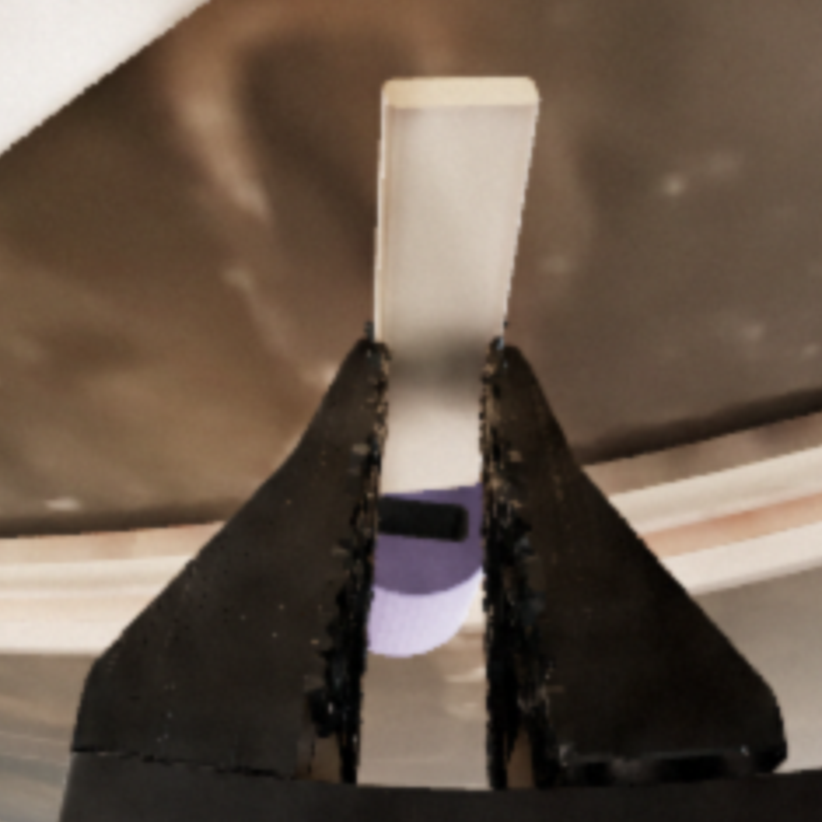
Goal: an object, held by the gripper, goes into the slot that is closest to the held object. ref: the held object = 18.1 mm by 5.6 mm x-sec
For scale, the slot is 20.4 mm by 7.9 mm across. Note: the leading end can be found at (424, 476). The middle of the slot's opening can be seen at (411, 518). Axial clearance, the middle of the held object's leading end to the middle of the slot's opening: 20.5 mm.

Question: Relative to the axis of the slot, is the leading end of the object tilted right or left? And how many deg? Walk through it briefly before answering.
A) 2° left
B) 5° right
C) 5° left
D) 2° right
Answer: Leading end at (424, 476)
50 mm back along its center line: (443, 276)
If it were straight, that would be at (474, 285)
The difference has a component of 32.6 px left
At about 7.33 px/mm, that's 32.6 / 7.33 = 4.4 mm
Its rear end leans asin(4.4 / 50) = 5° that way, so its leading end points right
Answer: B

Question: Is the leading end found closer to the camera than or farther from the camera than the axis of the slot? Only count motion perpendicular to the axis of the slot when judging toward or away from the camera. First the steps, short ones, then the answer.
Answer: Leading end at (424, 476), slot at (411, 518)
Gap along the axis ≈ 20.5 mm
Pushed straight in, it lands at (410, 530)
Its miss has a component of 12.4 px closer to the camera
Scale that way ≈ 4.44 px/mm
Offset = 12.4 / 4.44 = 2.8 mm
Answer: Closer

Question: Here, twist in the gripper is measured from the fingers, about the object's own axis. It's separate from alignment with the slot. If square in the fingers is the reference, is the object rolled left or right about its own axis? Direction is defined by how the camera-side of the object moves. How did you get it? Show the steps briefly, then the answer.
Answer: Across its leading end, its midline runs from (372, 480) to (476, 471)
Square in the fingers, that would run from (372, 472) to (477, 479)
So it's rolled about 11° right
Answer: Right

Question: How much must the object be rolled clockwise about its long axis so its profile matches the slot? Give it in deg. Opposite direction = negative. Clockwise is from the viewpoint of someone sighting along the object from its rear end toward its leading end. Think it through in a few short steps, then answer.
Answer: Across its leading end, its midline runs from (372, 480) to (476, 471)
Matched to the slot, that would run from (372, 472) to (477, 479)
So it's rolled about 11° counterclockwise
Answer: +11
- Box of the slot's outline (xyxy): [356, 494, 464, 541]
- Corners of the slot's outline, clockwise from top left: (359, 494), (464, 506), (464, 541), (356, 529)
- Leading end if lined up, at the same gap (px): (425, 463)
